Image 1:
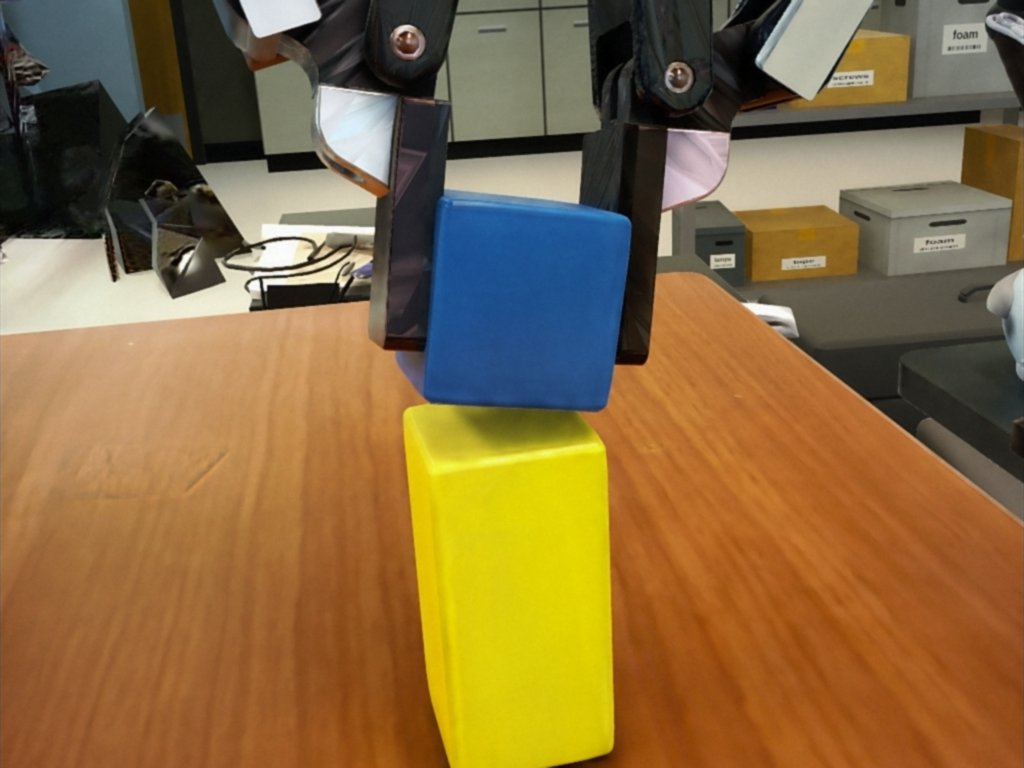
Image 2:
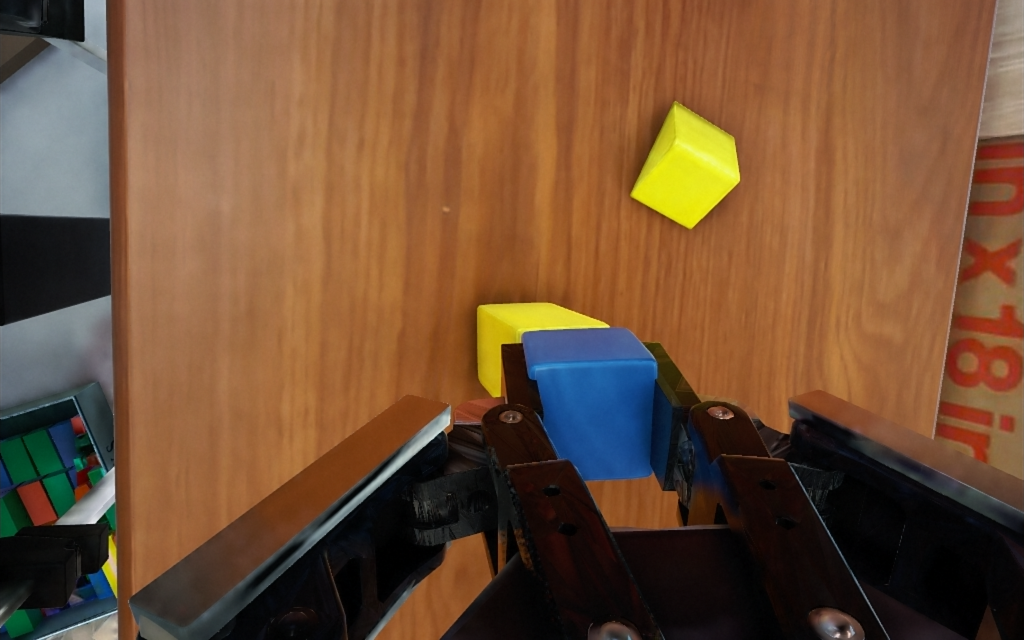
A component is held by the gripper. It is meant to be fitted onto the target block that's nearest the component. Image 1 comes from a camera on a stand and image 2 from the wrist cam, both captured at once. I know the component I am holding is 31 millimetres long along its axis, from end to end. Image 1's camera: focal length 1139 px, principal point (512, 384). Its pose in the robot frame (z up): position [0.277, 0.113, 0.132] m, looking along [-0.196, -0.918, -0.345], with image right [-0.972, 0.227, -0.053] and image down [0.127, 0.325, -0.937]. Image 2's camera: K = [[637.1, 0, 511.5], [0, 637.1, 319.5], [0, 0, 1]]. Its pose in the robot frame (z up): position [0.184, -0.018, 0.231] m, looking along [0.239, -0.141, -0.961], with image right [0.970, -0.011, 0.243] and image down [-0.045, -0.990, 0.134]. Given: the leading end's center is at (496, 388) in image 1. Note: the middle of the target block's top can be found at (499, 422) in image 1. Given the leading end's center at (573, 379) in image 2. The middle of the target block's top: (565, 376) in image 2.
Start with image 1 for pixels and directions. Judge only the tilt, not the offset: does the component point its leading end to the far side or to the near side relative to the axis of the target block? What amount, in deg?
Near side, 8 degrees
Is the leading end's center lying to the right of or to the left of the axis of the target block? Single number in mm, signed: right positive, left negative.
-0.1
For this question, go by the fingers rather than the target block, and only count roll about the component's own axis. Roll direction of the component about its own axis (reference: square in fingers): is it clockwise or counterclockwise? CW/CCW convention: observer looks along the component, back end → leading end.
Counterclockwise
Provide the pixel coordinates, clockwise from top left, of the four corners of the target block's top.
(400, 403), (559, 382), (609, 442), (426, 468)
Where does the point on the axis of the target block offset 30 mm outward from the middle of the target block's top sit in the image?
(488, 246)
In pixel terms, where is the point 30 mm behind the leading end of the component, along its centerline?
(516, 205)
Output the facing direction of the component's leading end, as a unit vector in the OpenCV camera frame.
[-0.11, 0.97, 0.20]
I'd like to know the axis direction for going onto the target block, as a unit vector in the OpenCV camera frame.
[0.05, 0.94, 0.34]
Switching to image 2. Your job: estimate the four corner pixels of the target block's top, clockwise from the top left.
(516, 328), (613, 323), (612, 421), (517, 429)
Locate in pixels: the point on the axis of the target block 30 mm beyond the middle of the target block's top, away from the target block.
(606, 403)
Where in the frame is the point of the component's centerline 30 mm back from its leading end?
(592, 422)
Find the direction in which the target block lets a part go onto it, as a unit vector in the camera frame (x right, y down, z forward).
[-0.24, -0.13, 0.96]
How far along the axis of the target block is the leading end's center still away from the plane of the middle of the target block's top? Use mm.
6.2 mm
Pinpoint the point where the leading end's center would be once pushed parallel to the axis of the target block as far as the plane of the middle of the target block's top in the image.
(566, 374)
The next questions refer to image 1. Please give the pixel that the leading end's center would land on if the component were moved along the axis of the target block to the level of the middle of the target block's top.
(498, 423)
